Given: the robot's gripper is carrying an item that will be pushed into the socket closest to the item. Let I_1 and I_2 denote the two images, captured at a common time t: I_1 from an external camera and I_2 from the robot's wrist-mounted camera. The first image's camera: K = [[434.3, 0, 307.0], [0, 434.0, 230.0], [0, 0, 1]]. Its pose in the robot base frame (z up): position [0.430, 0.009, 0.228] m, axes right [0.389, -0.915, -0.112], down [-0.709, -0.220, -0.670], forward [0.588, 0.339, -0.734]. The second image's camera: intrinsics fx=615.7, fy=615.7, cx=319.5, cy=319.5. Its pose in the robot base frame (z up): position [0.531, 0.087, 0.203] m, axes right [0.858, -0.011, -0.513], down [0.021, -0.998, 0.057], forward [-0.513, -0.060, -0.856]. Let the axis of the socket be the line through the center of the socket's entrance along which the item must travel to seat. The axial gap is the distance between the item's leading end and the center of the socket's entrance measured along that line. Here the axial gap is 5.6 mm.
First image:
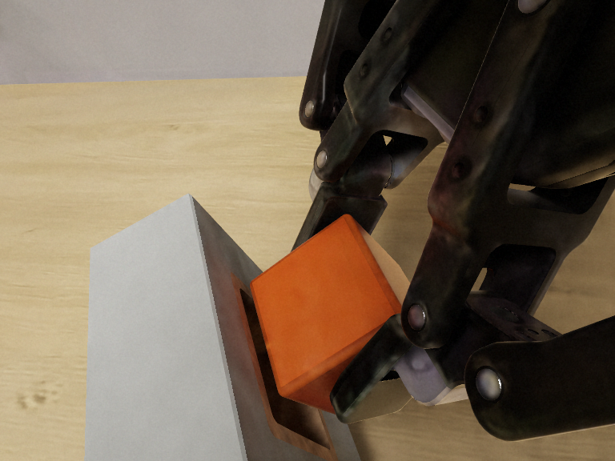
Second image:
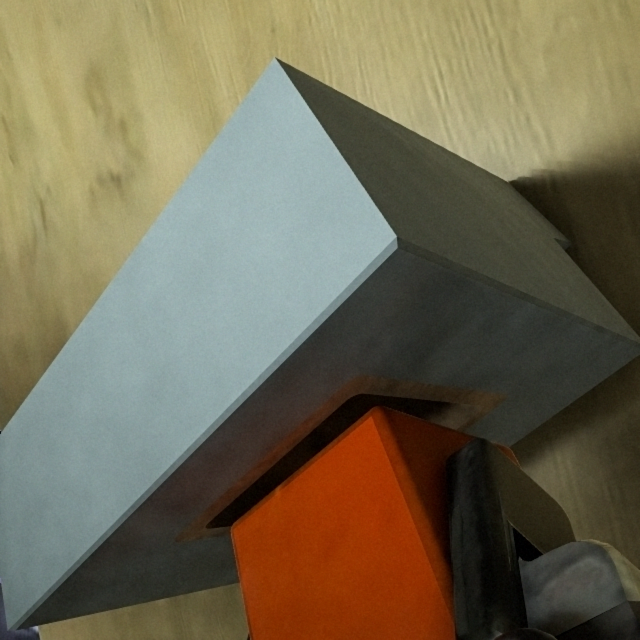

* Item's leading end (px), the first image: [297, 352]
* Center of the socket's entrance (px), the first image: [285, 369]
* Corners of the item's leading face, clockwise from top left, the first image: [245, 281], [312, 321], [349, 422], [276, 398]
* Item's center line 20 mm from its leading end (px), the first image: [349, 319]
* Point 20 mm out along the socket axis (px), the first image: [342, 341]
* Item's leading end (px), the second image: [373, 482]
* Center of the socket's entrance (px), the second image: [351, 464]
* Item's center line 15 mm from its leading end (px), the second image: [402, 560]
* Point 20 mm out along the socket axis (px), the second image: [400, 564]
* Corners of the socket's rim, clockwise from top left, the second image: [200, 529], [354, 392], [486, 406], [349, 511]
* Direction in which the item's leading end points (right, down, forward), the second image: [-0.27, -0.72, 0.65]
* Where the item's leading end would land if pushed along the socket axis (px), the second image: [360, 455]
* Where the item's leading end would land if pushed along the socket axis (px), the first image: [282, 360]
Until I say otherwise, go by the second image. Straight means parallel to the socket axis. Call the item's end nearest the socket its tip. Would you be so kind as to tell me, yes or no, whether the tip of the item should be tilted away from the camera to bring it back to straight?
No
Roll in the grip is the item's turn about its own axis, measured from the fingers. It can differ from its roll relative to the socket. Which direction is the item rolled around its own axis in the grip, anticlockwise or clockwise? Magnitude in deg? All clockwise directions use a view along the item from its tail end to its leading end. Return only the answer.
0.6° anticlockwise
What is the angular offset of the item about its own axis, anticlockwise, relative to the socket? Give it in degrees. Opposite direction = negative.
-1.2
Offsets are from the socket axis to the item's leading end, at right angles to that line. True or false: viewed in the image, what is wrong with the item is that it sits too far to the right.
True
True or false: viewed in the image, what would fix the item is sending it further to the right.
False
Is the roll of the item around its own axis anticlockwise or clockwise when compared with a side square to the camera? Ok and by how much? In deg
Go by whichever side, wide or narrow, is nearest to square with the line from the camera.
34.7° anticlockwise
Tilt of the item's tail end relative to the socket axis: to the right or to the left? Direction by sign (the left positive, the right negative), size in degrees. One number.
6.2
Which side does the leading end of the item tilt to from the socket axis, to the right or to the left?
Right
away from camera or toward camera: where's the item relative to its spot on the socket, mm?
toward camera, 2 mm
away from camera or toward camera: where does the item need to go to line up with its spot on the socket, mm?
away from camera, 2 mm
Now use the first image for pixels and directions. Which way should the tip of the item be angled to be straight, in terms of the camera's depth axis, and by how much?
Toward the camera, 9.8°
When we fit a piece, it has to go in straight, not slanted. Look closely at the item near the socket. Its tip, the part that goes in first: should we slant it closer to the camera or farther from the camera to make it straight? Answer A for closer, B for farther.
A
